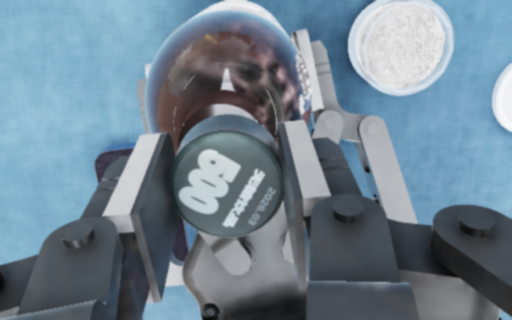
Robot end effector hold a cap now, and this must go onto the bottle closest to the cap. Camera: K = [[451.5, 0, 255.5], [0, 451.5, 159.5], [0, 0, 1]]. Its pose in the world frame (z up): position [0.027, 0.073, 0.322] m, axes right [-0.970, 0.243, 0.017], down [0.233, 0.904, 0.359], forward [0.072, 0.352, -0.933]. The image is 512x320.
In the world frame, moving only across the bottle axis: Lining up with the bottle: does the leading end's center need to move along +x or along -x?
+x

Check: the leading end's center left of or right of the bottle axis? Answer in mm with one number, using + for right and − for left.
2.6

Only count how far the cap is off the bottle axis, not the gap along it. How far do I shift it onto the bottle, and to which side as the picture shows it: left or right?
2.6 mm to the left

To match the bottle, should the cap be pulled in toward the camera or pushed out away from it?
Pulled in

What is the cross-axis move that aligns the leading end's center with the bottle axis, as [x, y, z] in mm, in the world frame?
[1.1, -4.0, 0.0]

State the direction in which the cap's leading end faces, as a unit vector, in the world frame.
[0.01, 0.01, -1.00]

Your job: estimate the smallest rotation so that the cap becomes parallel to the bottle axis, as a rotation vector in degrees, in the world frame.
[0, 0, 0]

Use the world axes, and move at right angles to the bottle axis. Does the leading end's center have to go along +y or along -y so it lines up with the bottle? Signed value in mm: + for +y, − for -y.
-4.0
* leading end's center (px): [229, 164]
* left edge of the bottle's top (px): [177, 140]
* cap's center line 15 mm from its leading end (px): [227, 187]
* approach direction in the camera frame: [-0.02, -0.36, 0.93]
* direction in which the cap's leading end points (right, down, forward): [-0.02, -0.35, 0.94]
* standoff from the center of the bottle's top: 4.3 mm
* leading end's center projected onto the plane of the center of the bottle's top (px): [229, 158]
